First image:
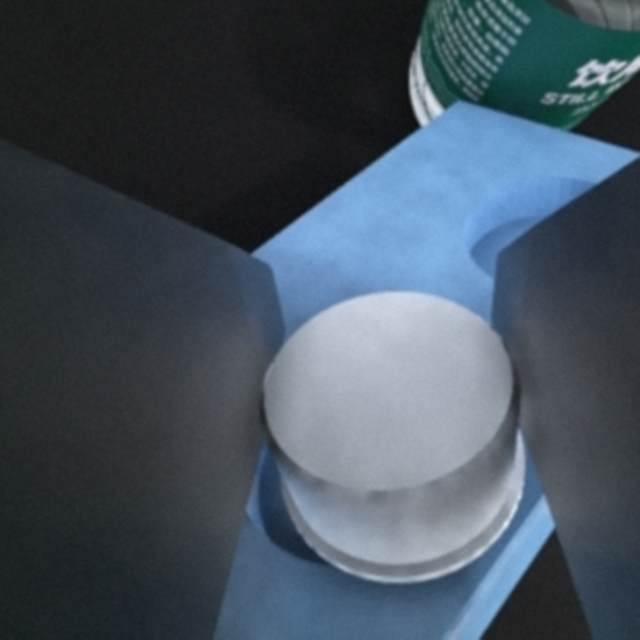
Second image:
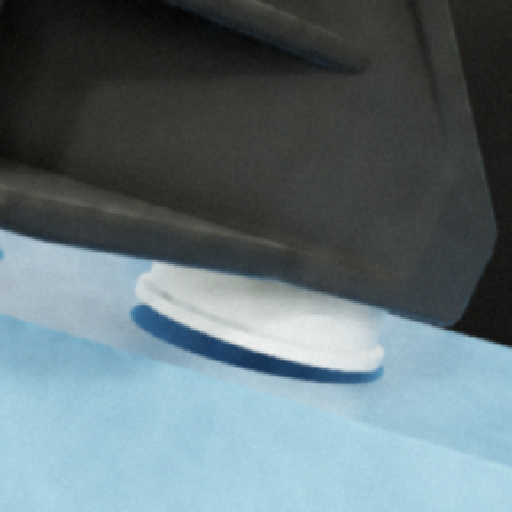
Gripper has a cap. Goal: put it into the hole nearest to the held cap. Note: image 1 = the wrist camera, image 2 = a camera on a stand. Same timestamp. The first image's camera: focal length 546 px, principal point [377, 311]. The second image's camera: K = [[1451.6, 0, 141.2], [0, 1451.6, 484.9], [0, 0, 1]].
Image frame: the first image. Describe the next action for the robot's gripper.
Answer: Tilt the cap's back end 4° toward the camera, pivoting on its leading end. Move the cap 6 mm left and 6 mm away from the camera. Then guide it straight in.
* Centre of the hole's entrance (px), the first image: [352, 442]
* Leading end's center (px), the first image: [400, 456]
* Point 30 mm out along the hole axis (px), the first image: [304, 305]
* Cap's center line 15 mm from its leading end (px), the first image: [388, 388]
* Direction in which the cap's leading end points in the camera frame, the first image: [0.13, 0.71, 0.69]
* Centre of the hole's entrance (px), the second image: [257, 340]
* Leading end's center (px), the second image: [257, 326]
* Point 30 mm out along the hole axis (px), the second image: [313, 111]
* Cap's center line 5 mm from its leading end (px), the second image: [269, 288]
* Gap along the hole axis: 4 mm
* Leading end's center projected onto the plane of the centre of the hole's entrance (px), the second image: [250, 354]
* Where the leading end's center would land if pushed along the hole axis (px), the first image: [403, 469]
